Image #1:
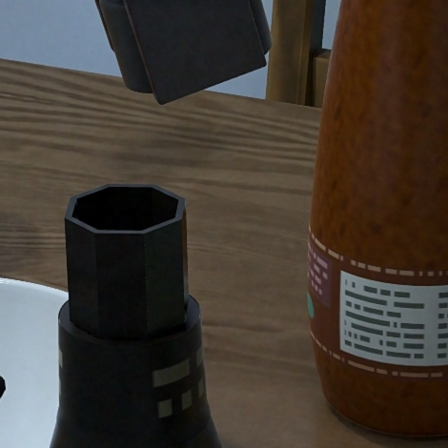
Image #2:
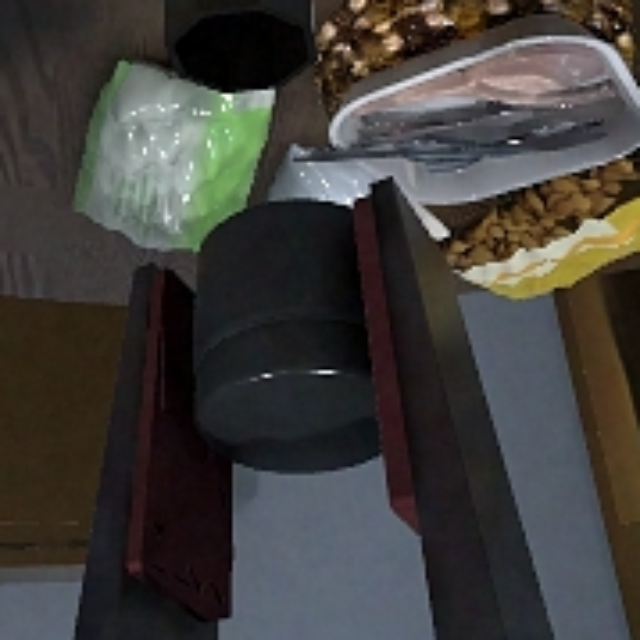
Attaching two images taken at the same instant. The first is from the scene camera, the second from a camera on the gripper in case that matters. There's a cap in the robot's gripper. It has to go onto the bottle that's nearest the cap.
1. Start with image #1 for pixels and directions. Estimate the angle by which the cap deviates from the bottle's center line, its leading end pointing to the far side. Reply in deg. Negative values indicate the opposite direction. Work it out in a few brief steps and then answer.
Leading end at (198, 60)
10 mm back along its center line: (184, 14)
If it were straight, that would be at (197, 13)
The difference has a component of 0.8 px to the far side
At about 1.76 px/mm, that's 0.8 / 1.76 = 0.5 mm
Its back end leans asin(0.5 / 10) = 3° that way, so its leading end points to the near side
Answer: -3
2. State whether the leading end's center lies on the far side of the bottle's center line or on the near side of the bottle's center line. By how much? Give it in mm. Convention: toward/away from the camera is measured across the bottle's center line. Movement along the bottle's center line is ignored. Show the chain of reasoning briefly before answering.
Image #1: leading end at (198, 60), bottle at (125, 208)
Image #2: leading end at (295, 262), bottle at (242, 52)
Let g be the gap along the axis, d the offset away from image #1's camera, and s the offset to the right in image #1
s ≈ 15.5 mm
In image #1 it looks 29.2 mm out along the axis: 0.91 g + 0.42 d - 0.01 s = 29.2
In image #2 it looks 7.2 mm across the axis (right is positive): 0.97 d + 0.25 s = 7.2
Solving: g = 30.7 mm, d = 3.4 mm
Answer: Far side, 3.4 mm
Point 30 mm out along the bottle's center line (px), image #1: (121, 71)
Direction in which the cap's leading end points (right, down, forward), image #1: [0.26, 0.88, 0.40]
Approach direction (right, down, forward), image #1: [0.01, 0.90, 0.44]
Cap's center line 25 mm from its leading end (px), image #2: (305, 415)
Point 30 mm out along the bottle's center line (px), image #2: (248, 224)
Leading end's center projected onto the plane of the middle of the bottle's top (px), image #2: (284, 97)
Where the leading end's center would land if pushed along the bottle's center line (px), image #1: (201, 198)
